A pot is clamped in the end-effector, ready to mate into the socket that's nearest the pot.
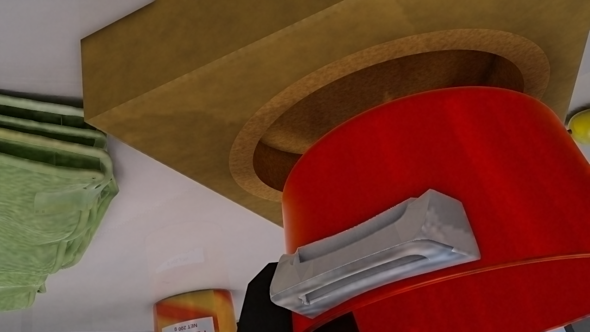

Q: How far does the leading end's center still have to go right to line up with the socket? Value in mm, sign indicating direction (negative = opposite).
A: -5

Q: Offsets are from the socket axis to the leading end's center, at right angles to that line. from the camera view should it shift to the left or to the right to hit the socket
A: to the left
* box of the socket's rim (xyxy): [252, 50, 524, 196]
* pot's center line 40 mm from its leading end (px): (455, 297)
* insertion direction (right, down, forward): [-0.22, -0.88, 0.42]
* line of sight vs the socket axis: 65 degrees
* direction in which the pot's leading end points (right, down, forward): [-0.15, -0.84, 0.52]

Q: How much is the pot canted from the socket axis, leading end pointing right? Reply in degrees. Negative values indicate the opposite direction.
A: +1
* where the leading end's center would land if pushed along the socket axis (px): (400, 133)
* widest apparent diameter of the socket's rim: 283 px
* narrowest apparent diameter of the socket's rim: 119 px
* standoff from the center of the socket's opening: 12 mm
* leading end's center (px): (412, 167)

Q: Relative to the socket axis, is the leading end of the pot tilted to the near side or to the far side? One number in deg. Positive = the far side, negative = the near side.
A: +8

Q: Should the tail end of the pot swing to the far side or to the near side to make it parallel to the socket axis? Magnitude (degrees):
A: far side, 8 degrees
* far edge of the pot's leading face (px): (427, 214)
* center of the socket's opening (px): (385, 139)
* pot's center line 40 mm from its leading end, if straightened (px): (460, 300)
